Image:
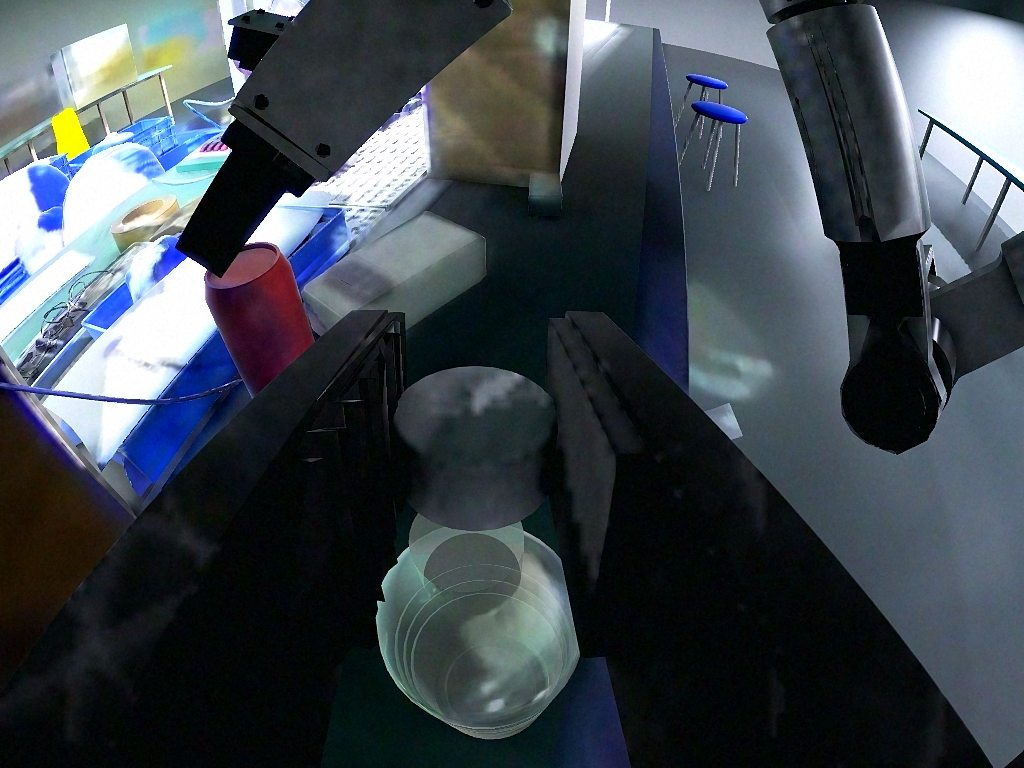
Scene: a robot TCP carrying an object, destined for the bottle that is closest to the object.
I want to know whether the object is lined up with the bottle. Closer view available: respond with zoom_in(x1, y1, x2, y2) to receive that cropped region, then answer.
zoom_in(350, 370, 610, 630)
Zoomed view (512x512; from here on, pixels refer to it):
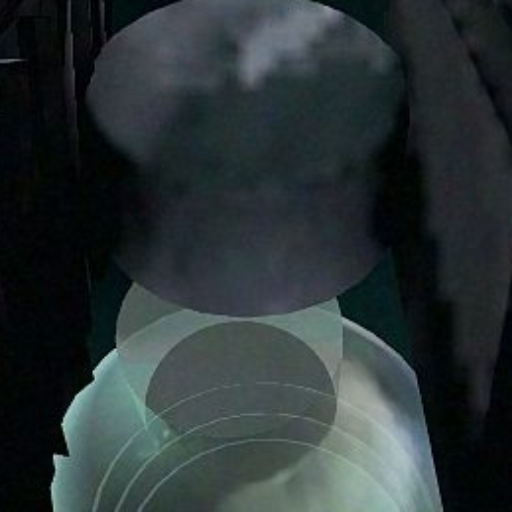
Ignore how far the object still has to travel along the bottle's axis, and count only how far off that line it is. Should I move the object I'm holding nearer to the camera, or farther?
I should move it nearer.
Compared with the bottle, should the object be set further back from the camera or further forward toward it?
Further forward
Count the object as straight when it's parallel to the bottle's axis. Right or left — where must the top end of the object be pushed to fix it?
It must be pushed to the left.
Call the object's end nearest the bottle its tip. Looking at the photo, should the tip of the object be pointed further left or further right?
It should be pointed further right.
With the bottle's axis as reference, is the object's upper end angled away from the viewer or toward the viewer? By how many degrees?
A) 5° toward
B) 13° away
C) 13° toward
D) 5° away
B
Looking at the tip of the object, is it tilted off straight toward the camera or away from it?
Toward
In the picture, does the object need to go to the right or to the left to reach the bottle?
It needs to go to the left.
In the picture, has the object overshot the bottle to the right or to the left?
It has overshot to the right.
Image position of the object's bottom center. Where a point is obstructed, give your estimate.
(247, 208)
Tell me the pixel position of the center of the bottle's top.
(228, 330)
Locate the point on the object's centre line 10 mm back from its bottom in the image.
(246, 115)
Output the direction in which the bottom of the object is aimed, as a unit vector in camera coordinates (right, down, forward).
[-0.04, 0.83, 0.55]
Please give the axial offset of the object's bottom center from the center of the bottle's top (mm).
17
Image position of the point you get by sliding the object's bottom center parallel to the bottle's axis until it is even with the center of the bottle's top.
(255, 300)
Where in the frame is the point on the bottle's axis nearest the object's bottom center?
(216, 243)
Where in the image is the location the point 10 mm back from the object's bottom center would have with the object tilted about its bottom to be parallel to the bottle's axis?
(241, 137)
